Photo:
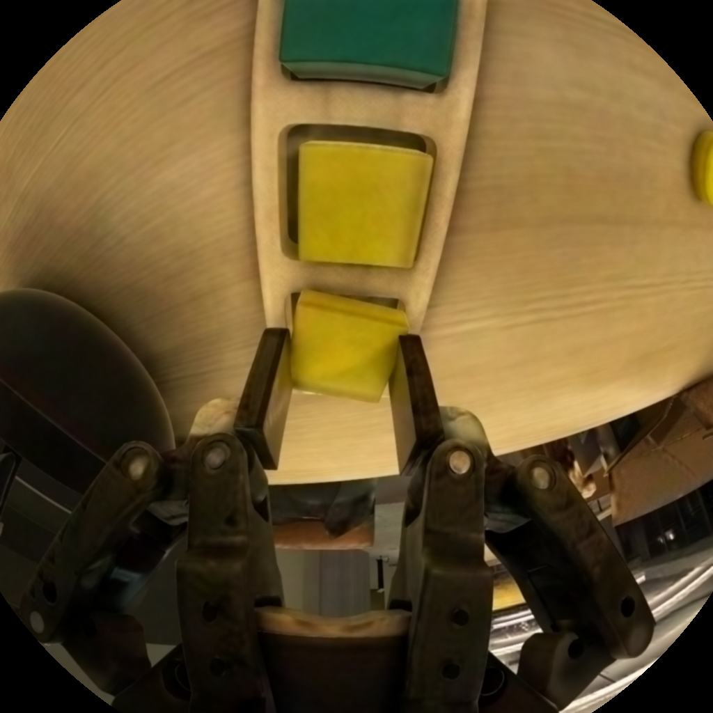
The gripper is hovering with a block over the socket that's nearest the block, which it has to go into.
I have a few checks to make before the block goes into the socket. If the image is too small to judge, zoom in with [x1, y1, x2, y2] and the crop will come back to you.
[190, 200, 430, 440]
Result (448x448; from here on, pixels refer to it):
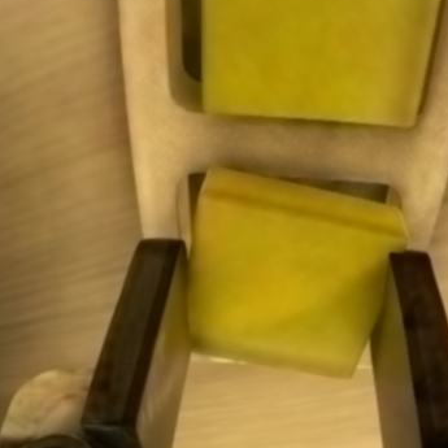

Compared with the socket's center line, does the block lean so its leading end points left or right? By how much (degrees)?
Right, 1°

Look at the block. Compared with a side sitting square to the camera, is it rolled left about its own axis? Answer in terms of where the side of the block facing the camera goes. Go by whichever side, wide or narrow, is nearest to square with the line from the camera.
No

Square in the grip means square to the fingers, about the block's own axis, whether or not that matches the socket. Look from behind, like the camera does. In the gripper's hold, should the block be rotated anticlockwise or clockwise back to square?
It should be rotated anticlockwise by 11 degrees.

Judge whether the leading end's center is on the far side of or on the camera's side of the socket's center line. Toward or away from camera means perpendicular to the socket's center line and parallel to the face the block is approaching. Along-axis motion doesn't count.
Camera's side

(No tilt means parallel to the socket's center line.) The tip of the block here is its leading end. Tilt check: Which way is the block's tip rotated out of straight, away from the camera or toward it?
The tip is rotated 7° away from the camera.

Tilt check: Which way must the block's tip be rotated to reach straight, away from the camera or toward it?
The tip must be rotated 7° toward the camera.

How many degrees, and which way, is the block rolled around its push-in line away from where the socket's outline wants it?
9° clockwise.

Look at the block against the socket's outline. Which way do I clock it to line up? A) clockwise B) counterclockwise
B

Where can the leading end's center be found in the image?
(285, 263)

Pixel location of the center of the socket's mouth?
(284, 264)

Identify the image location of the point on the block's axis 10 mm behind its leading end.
(284, 297)

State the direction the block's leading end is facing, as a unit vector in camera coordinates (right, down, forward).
[-0.01, -0.60, 0.80]

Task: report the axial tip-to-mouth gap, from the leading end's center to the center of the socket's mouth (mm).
5.0 mm

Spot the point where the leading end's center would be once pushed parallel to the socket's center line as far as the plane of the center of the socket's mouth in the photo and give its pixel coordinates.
(286, 245)
